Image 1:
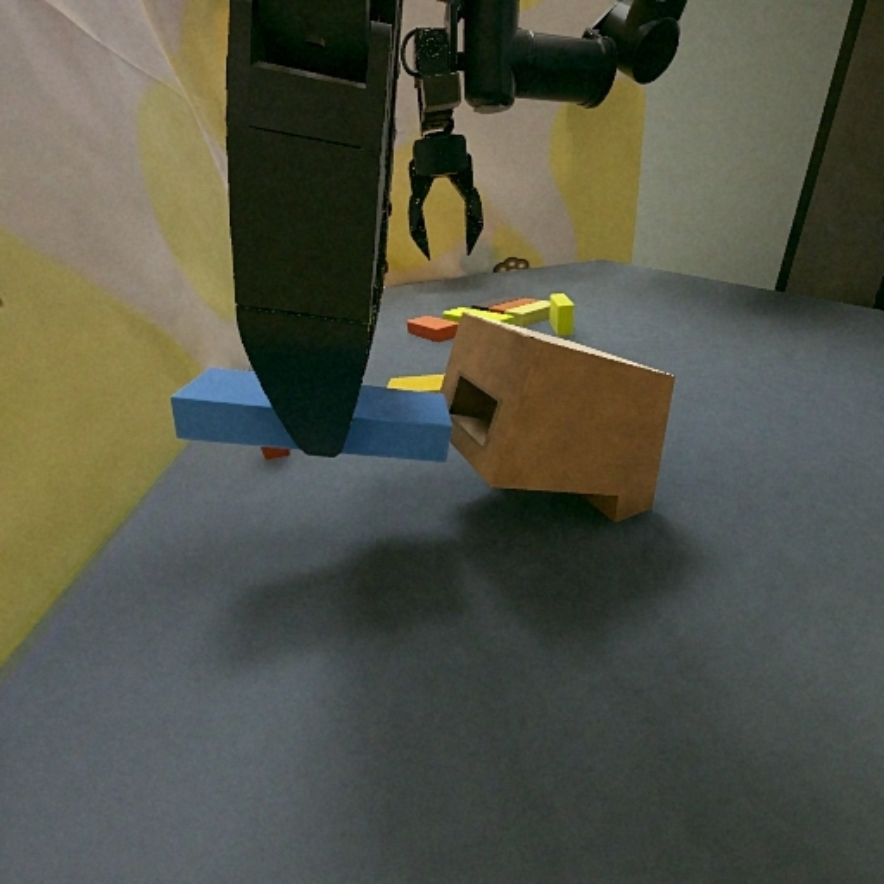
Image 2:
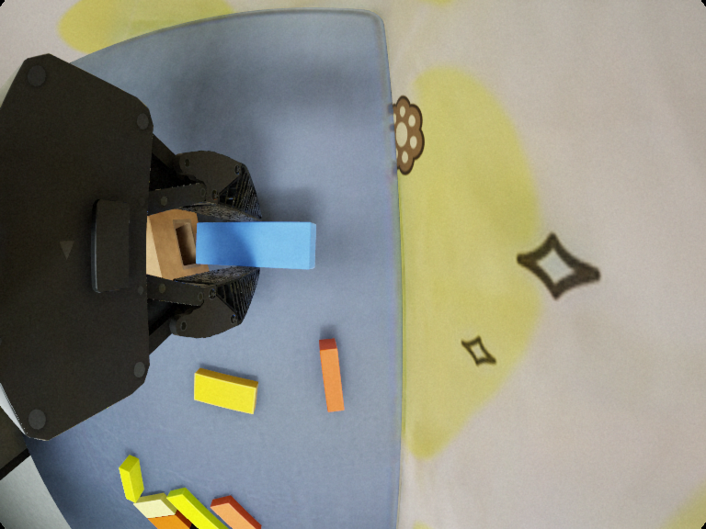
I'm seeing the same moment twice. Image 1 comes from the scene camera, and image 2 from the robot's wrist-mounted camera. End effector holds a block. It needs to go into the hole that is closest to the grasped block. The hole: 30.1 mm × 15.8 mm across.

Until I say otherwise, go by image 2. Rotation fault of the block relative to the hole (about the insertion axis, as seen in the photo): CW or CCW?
CW
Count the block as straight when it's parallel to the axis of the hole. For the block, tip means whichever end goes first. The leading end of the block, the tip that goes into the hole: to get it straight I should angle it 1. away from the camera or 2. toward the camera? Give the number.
1
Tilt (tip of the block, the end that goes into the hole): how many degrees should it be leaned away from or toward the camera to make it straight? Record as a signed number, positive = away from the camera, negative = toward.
5°
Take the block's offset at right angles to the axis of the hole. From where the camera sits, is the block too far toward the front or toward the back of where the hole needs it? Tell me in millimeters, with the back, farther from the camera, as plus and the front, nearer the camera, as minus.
+8.3 mm
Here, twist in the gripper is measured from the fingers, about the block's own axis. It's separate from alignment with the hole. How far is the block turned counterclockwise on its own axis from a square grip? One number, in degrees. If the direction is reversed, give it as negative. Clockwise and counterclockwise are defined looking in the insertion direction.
-1
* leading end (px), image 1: (445, 426)
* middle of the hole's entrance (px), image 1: (470, 408)
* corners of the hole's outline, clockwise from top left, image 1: (460, 374), (498, 401), (483, 446), (448, 413)
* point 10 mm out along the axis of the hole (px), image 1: (445, 404)
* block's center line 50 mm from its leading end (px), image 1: (300, 411)
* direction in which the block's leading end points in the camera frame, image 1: [0.98, 0.09, 0.15]
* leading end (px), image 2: (201, 243)
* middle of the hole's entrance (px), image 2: (186, 243)
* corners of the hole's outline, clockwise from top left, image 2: (174, 223), (190, 222), (199, 262), (183, 265)
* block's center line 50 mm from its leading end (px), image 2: (263, 244)
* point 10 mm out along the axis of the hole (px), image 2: (195, 239)
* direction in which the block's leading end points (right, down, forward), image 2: [-0.99, -0.04, 0.13]
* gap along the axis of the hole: 6.3 mm
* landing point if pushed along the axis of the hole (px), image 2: (195, 245)
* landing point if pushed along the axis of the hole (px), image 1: (460, 428)
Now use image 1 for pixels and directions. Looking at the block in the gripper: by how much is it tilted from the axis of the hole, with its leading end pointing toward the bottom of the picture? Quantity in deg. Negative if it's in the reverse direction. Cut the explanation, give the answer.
-2
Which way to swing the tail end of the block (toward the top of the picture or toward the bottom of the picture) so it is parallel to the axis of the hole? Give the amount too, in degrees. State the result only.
up, 2°
